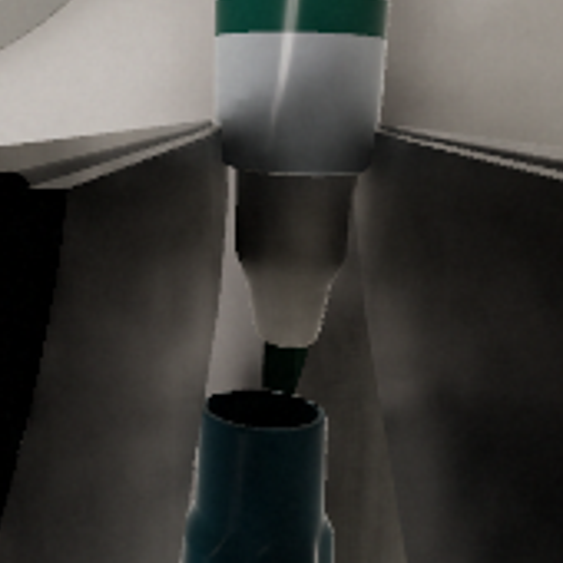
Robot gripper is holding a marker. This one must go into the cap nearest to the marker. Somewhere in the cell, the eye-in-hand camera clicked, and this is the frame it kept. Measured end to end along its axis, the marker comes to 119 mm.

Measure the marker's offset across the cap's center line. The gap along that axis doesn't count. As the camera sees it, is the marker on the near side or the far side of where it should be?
the near side
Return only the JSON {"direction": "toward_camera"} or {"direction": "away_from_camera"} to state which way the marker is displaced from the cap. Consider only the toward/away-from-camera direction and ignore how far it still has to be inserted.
{"direction": "toward_camera"}
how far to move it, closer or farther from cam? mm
farther, 4 mm
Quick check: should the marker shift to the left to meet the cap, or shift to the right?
It should shift to the left.
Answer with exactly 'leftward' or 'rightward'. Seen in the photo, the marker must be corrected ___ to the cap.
leftward
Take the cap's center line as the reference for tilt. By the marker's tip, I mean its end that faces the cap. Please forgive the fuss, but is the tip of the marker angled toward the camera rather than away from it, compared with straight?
No
